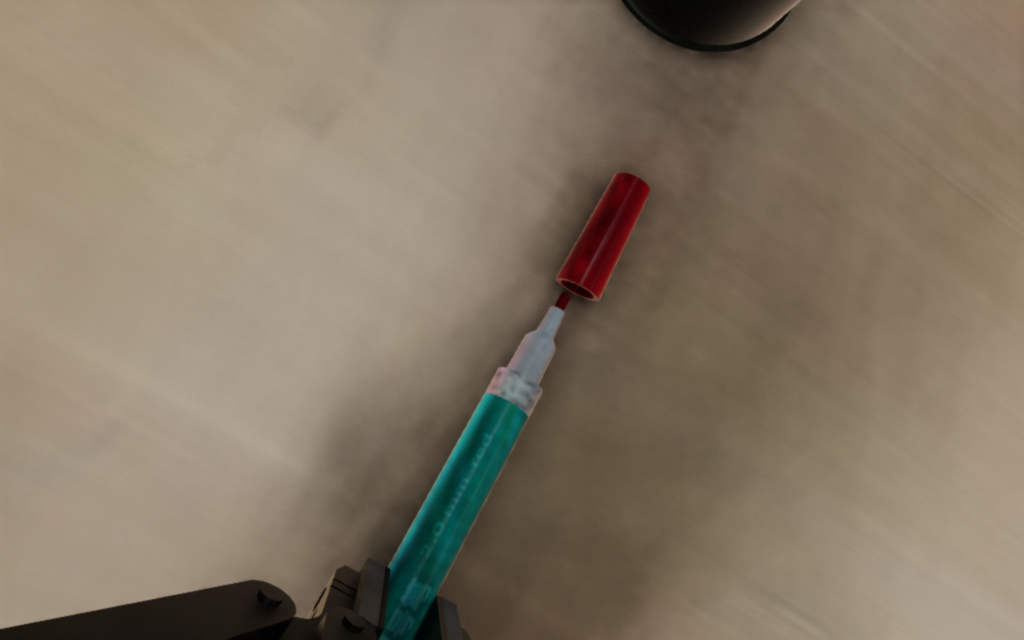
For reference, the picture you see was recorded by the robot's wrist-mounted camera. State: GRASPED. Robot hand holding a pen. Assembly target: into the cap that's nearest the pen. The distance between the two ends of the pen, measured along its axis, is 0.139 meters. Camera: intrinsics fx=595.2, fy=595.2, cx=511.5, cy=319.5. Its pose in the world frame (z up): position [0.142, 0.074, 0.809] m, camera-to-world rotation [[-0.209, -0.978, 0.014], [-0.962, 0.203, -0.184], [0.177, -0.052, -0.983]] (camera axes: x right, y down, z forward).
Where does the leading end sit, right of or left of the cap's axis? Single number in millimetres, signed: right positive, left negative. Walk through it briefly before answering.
Leading end at (567, 293), cap at (577, 289)
Gap along the axis ≈ 3.6 mm
Pushed straight in, it lands at (571, 284)
Its miss has a component of 7.2 px left
Scale that way ≈ 2.93 px/mm
Offset = 7.2 / 2.93 = 2.5 mm
Answer: -2.5
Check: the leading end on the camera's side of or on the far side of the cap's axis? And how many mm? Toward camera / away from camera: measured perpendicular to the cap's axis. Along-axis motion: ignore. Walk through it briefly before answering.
Leading end at (567, 293), cap at (577, 289)
Gap along the axis ≈ 3.6 mm
Pushed straight in, it lands at (571, 284)
Its miss has a component of 2.3 px towards the camera
Scale that way ≈ 0.65 px/mm
Offset = 2.3 / 0.65 = 3.5 mm
Answer: Camera's side, 3.5 mm
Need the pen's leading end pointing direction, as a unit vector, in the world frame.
[0.71, -0.67, -0.20]
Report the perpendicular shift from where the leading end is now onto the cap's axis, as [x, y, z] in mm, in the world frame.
[-2.0, -2.4, -3.0]
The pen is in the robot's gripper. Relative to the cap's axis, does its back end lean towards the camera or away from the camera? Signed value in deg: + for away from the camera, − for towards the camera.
-12
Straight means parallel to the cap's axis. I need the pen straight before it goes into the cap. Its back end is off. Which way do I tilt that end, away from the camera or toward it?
Away from the camera.
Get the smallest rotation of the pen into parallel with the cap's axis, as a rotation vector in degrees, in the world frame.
[-8, -9, 3]
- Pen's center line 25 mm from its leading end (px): (533, 355)
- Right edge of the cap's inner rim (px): (593, 297)
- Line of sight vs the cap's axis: 77°
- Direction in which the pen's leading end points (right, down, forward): [0.46, -0.82, 0.33]
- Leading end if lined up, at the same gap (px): (572, 298)
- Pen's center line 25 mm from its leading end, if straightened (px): (532, 358)
